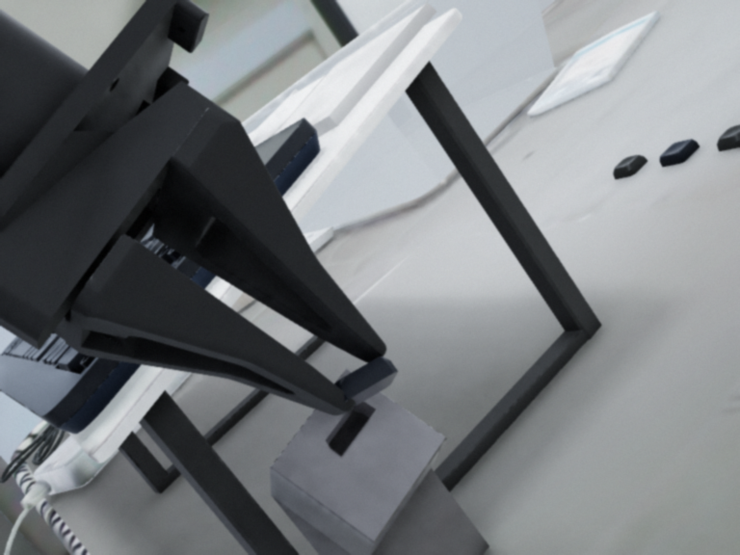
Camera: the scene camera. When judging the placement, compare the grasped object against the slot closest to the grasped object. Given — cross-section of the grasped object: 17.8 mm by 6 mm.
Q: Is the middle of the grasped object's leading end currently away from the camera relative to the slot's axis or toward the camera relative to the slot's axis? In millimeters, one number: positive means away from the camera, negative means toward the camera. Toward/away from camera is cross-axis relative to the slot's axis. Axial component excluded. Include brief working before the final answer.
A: Leading end at [358, 392], slot at [349, 426]
Gap along the axis ≈ 26.9 mm
Pushed straight in, it lands at [352, 421]
Its miss has a component of 5.6 px away from the camera
Scale that way ≈ 3.11 px/mm
Offset = 5.6 / 3.11 = 1.8 mm
Answer: 1.8
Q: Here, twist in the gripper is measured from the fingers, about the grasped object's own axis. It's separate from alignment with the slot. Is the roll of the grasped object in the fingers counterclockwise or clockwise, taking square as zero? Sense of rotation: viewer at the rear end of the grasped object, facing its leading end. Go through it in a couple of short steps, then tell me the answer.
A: Across its leading end, its midline runs from [352, 383] to [363, 401]
Square in the fingers, that would run from [349, 386] to [367, 397]
So it's rolled about 29° clockwise
Answer: clockwise
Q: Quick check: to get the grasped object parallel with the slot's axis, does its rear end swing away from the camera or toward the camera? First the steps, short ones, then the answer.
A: If it were straight, the grasped object would be seen about 20° from end-on
It's seen about 14° from end-on
Its rear end leans 20 - 14 = 6° toward the camera, so its leading end points away from the camera
Answer: away
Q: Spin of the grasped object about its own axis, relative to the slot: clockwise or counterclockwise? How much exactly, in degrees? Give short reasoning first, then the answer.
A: Across its leading end, its midline runs from [352, 383] to [363, 401]
Matched to the slot, that would run from [349, 386] to [366, 398]
So it's rolled about 23° clockwise
Answer: clockwise, 23°
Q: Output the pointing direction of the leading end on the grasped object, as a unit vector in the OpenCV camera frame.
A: [-0.11, 0.34, 0.93]
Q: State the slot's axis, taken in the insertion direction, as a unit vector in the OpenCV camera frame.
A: [-0.08, 0.44, 0.89]
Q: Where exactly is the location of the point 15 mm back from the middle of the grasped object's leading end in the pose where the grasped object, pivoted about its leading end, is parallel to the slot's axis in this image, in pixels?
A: [362, 373]
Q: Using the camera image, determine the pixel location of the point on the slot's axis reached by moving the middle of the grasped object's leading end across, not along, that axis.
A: [355, 397]
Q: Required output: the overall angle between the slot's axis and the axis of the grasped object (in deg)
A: 6°
